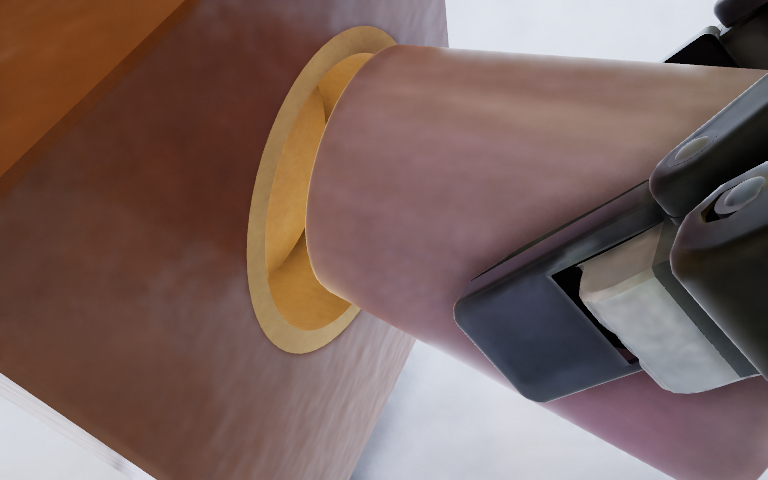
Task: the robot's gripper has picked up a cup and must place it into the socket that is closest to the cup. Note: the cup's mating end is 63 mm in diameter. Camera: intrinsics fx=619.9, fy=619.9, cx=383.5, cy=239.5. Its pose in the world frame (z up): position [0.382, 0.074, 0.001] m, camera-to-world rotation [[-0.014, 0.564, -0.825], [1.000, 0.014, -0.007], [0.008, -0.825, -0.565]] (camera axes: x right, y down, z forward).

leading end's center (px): (368, 172)
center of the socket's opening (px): (348, 197)
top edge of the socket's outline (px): (384, 58)
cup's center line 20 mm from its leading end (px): (450, 196)
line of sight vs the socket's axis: 64°
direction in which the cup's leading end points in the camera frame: [-0.89, -0.30, 0.34]
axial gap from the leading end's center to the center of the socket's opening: 3 mm
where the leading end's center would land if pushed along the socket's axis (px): (357, 169)
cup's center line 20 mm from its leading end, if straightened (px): (450, 192)
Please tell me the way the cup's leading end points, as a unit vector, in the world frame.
[-0.44, -0.90, 0.05]
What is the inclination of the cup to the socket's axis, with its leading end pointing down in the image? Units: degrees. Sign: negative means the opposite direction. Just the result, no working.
-2
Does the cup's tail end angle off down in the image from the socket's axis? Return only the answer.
yes
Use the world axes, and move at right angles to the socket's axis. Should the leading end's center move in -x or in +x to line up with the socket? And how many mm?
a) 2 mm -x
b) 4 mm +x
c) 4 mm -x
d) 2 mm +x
b
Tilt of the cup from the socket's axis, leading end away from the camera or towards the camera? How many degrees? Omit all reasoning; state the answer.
1° towards
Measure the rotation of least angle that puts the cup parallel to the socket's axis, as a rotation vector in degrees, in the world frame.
[2, -1, 0]
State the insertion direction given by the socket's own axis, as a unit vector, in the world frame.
[-0.44, -0.90, 0.00]
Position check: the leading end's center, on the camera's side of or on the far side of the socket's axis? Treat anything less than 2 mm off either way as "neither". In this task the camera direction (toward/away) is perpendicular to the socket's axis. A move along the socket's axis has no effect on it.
neither
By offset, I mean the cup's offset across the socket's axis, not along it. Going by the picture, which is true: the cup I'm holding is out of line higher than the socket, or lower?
higher
